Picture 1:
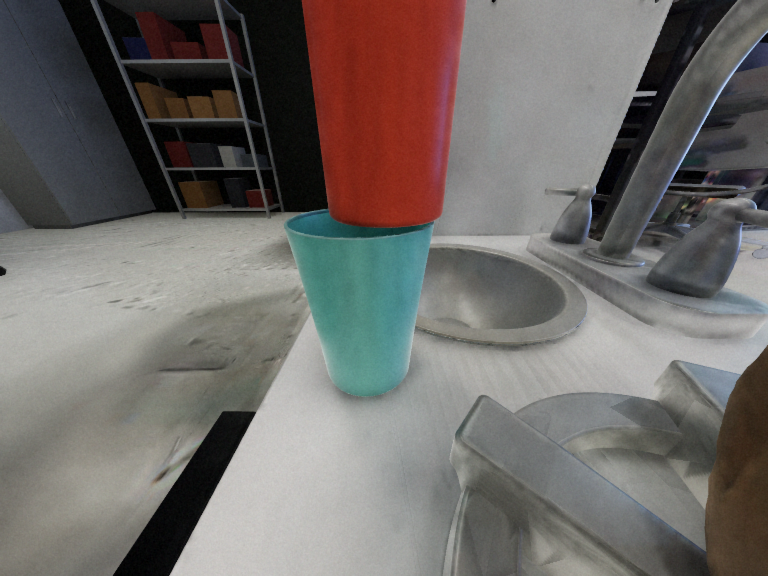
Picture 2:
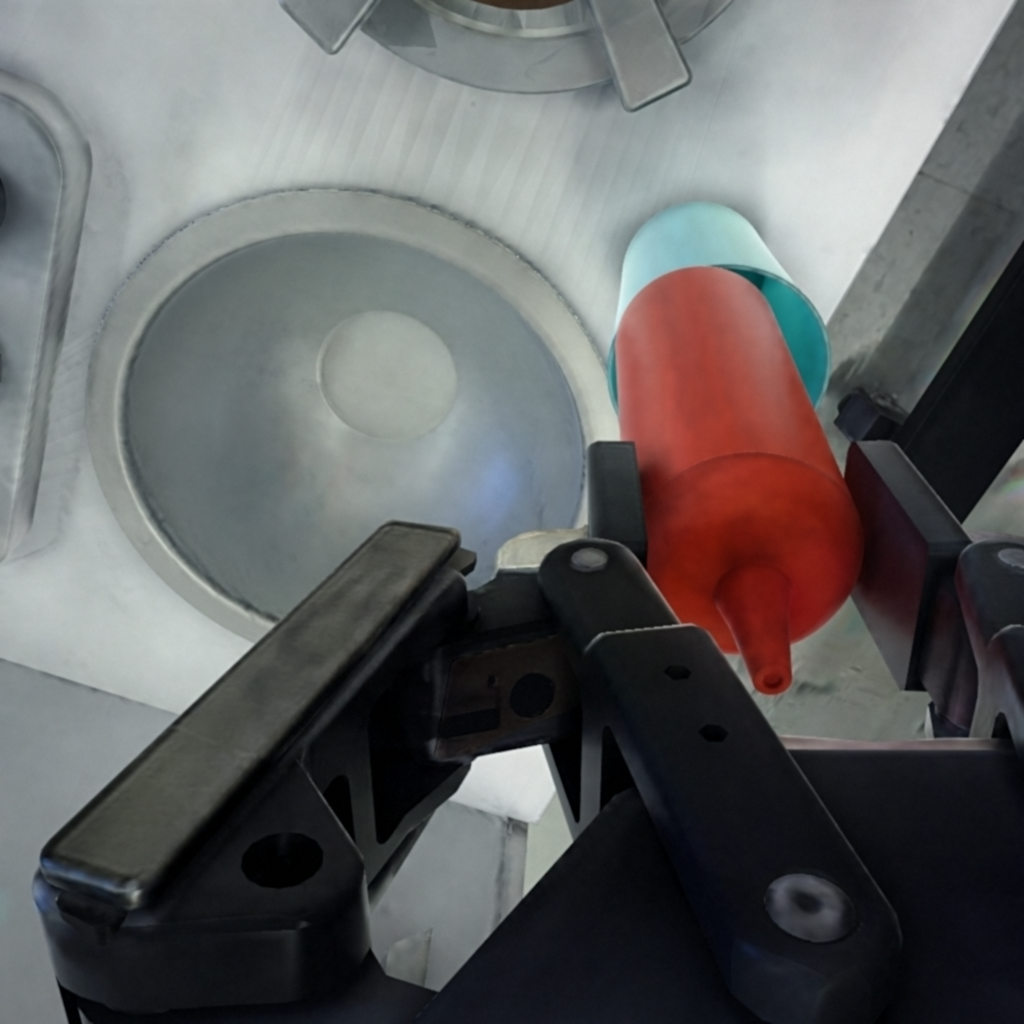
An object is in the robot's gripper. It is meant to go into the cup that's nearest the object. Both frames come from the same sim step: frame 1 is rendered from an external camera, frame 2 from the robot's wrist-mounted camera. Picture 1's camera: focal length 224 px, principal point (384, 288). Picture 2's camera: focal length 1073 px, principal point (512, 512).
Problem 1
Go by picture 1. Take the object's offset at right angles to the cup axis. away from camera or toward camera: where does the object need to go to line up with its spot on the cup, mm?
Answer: away from camera, 6 mm
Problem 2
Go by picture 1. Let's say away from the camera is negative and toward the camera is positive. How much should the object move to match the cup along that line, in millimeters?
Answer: -6 mm
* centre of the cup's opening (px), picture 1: (361, 217)
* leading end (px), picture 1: (385, 215)
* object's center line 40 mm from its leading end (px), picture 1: (384, 33)
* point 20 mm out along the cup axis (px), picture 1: (357, 148)
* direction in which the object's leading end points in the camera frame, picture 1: [0.01, 0.88, 0.48]
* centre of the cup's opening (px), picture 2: (718, 372)
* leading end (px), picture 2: (694, 340)
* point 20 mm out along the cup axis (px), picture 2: (727, 412)
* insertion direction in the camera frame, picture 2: [0.06, -0.52, 0.85]
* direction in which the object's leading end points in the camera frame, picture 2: [0.06, -0.52, 0.85]
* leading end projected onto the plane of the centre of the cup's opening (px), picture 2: (694, 337)
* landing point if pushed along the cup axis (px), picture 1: (385, 221)
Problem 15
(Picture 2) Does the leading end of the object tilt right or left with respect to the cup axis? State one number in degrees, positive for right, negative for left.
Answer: -0.3
